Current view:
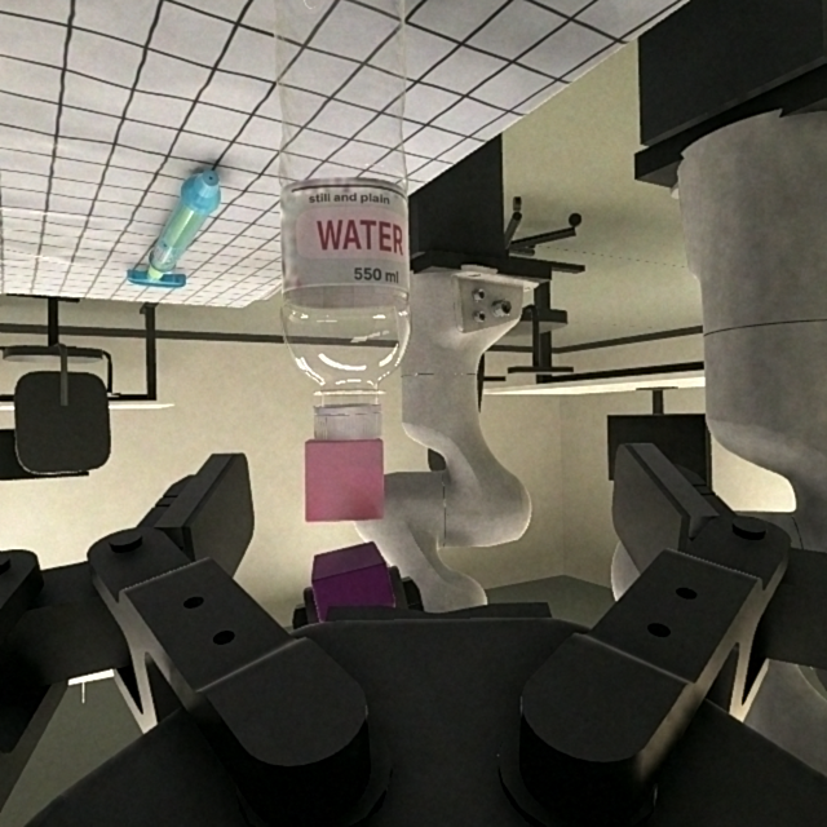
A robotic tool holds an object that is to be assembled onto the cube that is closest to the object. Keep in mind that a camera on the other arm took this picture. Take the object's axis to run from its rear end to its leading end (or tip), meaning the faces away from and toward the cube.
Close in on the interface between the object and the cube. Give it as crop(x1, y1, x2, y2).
crop(280, 490, 410, 620)
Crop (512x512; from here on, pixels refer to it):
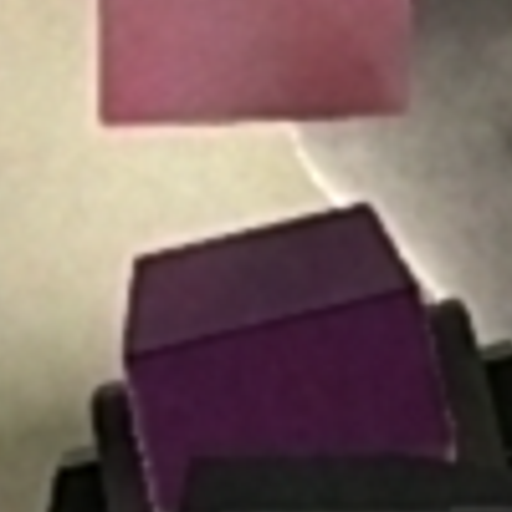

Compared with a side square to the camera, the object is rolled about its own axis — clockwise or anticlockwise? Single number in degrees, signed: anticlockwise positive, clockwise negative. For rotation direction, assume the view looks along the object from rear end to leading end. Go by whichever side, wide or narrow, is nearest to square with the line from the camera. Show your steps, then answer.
Across its leading end, its midline runs from [124, 301] to [393, 236]
Square to the camera, that would run from [124, 301] to [393, 236]
So it's rolled about 0°
=> 0

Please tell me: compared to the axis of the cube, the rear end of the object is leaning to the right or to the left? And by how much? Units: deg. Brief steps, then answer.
Leading end at [259, 268]
20 mm back along its center line: [297, 440]
If it were straight, that would be at [263, 443]
The difference has a component of 33.2 px to the right
At about 8.87 px/mm, that's 33.2 / 8.87 = 3.7 mm
Its rear end leans asin(3.7 / 20) = 11° that way, so its leading end points to the left
=> Right, 11°

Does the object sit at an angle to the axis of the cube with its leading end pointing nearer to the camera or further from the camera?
Further

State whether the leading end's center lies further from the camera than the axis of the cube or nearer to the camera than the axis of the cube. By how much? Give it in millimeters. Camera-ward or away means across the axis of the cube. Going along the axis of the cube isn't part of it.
Hard to tell from this view: probably between 6.0 mm nearer and 11.0 mm further. A closer look or another angle would help.
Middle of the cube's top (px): [253, 101]
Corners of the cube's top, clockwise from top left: [110, 84], [392, 73], [413, 119], [93, 133]
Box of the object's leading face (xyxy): [119, 197, 420, 358]
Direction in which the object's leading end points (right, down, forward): [-0.21, -0.98, 0.02]
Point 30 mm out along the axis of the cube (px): [259, 363]
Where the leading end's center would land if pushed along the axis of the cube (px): [256, 101]
